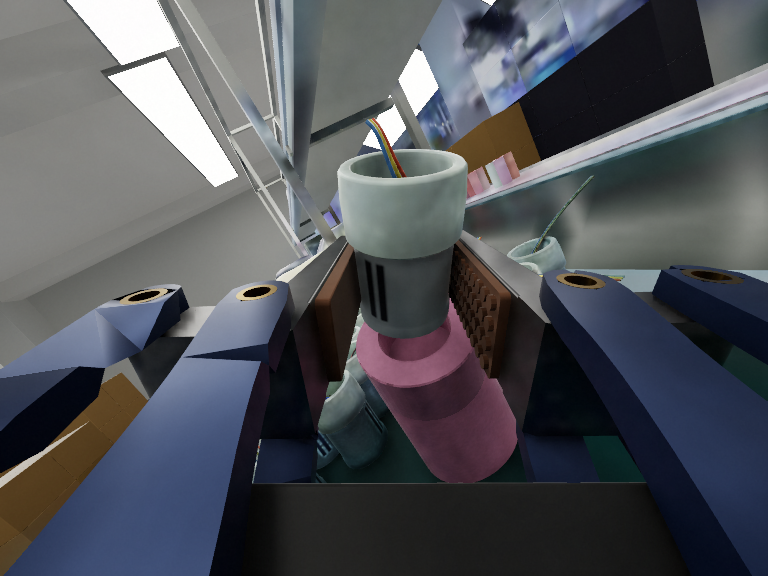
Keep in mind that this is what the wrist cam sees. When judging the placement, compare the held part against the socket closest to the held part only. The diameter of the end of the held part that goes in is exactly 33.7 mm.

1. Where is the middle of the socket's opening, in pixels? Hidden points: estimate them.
(413, 329)
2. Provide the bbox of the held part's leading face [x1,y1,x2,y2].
[361, 280, 448, 339]
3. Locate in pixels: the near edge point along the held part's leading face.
(416, 338)
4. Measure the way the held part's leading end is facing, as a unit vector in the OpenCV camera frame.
[0.06, 0.79, 0.61]
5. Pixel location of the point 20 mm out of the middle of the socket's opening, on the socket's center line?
(400, 298)
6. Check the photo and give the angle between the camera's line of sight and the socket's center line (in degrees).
43.8
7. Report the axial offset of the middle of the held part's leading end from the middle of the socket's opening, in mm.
21.7
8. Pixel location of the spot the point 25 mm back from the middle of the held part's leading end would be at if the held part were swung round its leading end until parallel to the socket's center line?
(383, 254)
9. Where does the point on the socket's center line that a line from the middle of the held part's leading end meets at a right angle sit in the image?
(399, 295)
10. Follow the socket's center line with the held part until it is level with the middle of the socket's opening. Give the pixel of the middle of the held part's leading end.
(418, 341)
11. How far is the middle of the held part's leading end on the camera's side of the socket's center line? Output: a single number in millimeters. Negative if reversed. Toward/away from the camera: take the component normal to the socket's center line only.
7.8
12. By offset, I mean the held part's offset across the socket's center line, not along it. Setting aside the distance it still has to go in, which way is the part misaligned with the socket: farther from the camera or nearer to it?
Nearer
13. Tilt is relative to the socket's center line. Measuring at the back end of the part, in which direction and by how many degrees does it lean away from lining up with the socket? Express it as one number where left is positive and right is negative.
-15.2°
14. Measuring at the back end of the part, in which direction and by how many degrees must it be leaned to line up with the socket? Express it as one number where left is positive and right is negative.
+15.2°
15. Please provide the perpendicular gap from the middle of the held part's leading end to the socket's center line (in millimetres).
7.8
